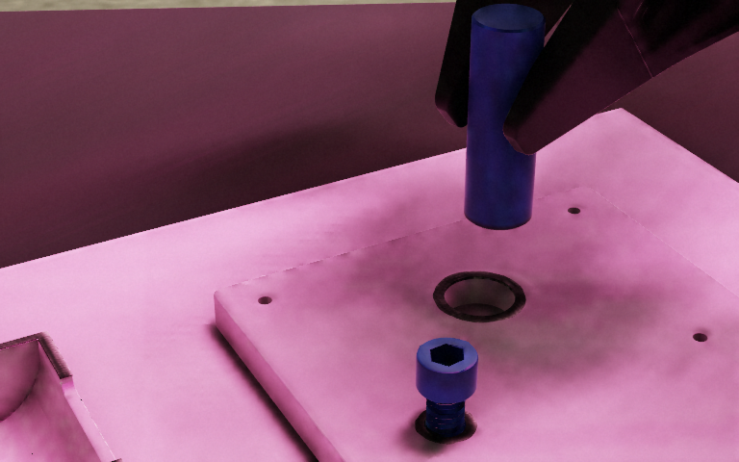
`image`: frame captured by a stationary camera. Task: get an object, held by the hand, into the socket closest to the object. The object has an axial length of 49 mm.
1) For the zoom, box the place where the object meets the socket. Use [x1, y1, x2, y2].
[329, 0, 739, 410]
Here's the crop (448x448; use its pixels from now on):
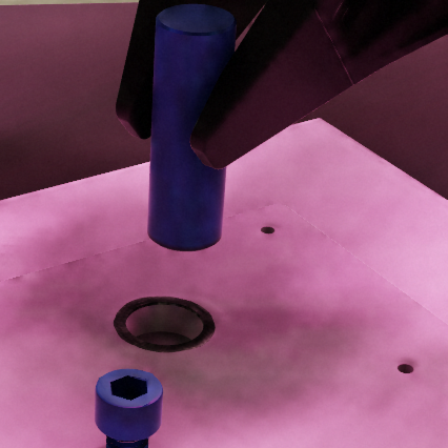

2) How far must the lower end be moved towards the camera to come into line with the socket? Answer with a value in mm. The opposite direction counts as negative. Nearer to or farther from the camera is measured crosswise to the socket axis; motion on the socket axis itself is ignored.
3
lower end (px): [184, 233]
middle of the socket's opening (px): [164, 323]
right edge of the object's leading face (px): [221, 235]
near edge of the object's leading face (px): [183, 252]
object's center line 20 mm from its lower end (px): [189, 150]
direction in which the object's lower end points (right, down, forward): [0.00, 0.86, 0.51]
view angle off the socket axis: 56°
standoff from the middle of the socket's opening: 21 mm
